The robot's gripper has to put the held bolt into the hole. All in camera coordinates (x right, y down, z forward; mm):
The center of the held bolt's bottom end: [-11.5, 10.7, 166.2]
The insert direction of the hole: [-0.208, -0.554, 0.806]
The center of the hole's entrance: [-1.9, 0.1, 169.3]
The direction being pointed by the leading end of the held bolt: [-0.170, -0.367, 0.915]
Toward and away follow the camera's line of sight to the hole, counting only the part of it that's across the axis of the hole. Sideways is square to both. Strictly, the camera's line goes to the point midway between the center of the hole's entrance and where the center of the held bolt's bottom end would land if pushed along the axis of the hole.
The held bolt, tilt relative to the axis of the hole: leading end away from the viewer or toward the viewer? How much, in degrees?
13° away
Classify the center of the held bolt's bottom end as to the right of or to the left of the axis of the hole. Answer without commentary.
left
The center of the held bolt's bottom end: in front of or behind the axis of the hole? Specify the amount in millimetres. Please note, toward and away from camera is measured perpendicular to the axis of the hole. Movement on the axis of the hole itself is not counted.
4.5 mm behind
